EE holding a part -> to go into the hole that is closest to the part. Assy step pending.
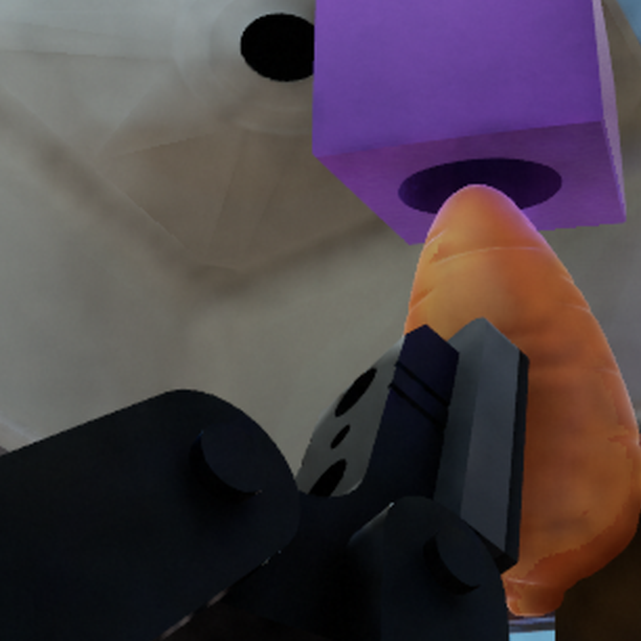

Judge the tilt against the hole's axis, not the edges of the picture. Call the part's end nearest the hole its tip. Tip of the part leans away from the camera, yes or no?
Yes
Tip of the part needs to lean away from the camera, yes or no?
No
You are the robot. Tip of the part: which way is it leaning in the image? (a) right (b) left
b
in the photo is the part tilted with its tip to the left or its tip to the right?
left
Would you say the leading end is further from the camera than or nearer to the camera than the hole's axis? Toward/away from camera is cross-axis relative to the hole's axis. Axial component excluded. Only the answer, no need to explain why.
nearer
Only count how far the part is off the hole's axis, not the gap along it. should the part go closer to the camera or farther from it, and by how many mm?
farther from the camera, 18 mm
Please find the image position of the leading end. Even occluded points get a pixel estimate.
[476, 190]
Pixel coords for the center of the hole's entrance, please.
[480, 189]
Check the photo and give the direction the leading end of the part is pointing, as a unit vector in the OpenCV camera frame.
[-0.15, -0.95, 0.27]
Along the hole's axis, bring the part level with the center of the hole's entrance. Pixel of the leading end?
[474, 148]
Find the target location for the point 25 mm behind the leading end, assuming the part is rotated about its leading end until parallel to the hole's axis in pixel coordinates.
[484, 364]
